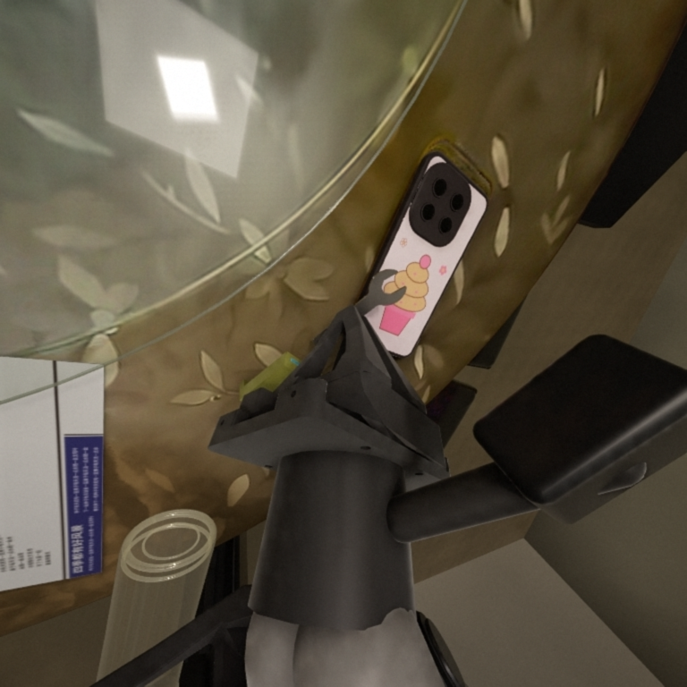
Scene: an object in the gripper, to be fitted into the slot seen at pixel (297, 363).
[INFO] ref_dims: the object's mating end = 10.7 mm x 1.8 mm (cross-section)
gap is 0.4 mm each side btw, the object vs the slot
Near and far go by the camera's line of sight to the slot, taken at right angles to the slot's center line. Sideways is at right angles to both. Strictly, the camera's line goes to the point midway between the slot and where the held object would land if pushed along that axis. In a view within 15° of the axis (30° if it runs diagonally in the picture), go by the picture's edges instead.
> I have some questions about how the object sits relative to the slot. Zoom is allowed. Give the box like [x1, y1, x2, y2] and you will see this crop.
[260, 320, 360, 420]
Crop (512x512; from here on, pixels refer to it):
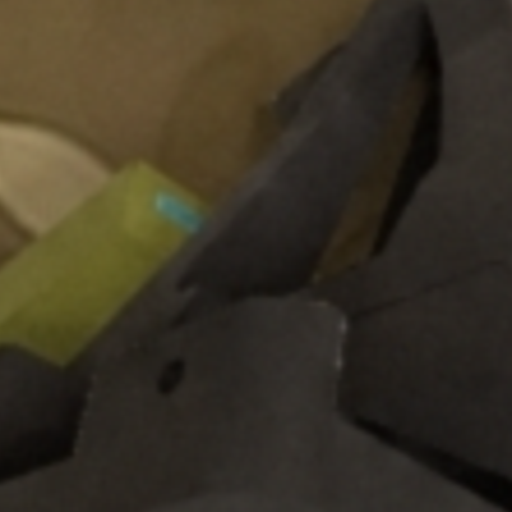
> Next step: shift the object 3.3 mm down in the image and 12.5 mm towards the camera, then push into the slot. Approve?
Not yet. Tilt the object's tail end 7.0 degrees towards the camera, pivoting on its leading end. Then make that move, and slide it straight in.
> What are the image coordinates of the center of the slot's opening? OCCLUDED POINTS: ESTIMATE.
[193, 222]
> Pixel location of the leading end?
[283, 125]
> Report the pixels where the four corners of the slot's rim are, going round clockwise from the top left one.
[163, 195], [225, 235], [224, 248], [161, 208]
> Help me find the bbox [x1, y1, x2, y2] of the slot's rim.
[161, 195, 225, 248]
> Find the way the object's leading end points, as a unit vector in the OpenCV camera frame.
[-0.76, 0.57, 0.32]
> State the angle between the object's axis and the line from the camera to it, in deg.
66.4 degrees
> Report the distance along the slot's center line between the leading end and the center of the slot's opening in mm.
14.3 mm
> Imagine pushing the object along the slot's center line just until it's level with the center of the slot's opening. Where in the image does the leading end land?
[219, 174]
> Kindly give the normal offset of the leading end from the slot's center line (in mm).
12.9 mm
